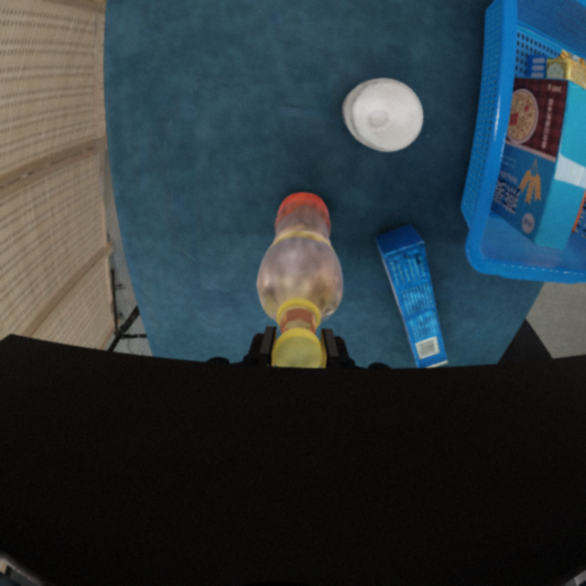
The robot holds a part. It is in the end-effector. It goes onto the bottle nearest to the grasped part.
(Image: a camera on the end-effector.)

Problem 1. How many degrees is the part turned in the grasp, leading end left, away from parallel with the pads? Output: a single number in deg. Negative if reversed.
1.2
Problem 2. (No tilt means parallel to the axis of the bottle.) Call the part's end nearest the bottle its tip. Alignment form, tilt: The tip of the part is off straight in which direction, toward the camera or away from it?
The tip is off straight by 20.3° away from the camera.
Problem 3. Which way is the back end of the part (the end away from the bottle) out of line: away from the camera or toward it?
Toward it
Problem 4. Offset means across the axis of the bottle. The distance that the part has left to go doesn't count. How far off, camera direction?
4.9 mm too far from the camera.
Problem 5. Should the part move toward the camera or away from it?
toward
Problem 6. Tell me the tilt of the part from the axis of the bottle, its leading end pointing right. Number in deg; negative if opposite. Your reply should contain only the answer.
-2.3
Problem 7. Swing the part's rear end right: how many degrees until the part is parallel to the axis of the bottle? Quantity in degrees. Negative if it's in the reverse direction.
-2.3
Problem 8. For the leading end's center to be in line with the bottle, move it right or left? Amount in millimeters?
left, 0.6 mm
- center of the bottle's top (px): (297, 331)
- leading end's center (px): (297, 348)
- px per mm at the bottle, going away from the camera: 1.1
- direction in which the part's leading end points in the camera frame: [0.00, -0.26, 0.96]
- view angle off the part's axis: 25.7 degrees
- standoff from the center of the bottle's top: 10.8 mm
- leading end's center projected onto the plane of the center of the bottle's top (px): (298, 336)
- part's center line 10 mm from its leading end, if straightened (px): (297, 359)
